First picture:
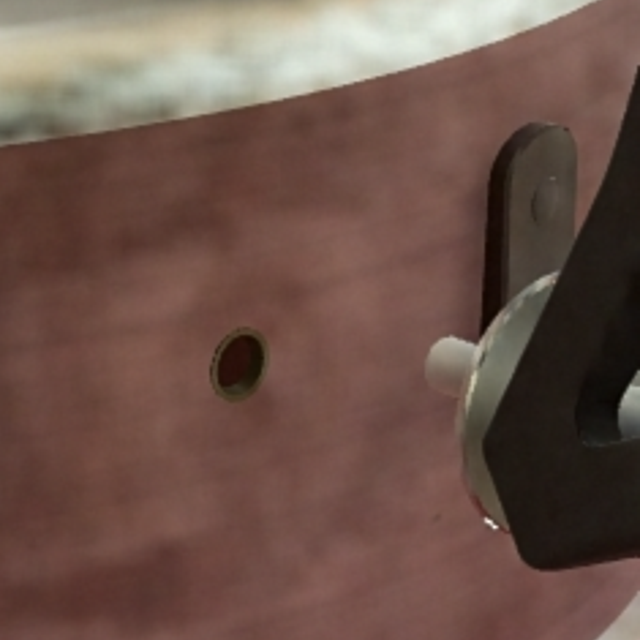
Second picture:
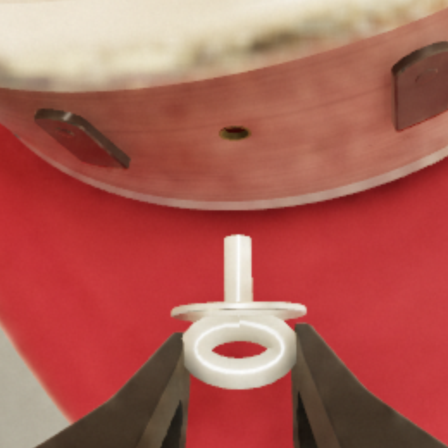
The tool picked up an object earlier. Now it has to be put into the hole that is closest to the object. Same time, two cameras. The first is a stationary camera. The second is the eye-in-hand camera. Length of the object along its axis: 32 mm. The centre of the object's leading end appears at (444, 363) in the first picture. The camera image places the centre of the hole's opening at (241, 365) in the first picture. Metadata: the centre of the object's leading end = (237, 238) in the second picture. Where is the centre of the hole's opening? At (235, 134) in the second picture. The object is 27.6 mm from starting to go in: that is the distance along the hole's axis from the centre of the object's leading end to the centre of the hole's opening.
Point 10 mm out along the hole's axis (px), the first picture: (307, 390)
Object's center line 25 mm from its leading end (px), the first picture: (627, 428)
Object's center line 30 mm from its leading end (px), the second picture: (240, 381)
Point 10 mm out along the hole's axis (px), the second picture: (236, 173)
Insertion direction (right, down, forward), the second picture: [-0.02, -0.88, 0.48]
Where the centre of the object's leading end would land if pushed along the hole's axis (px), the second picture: (234, 120)
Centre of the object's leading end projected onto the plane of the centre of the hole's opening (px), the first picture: (256, 295)
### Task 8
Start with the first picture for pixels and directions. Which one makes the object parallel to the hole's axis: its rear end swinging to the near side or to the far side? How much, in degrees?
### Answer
Far side, 0.5 degrees
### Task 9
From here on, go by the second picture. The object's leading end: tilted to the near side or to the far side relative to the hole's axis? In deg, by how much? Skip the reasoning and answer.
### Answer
Far side, 0.6 degrees
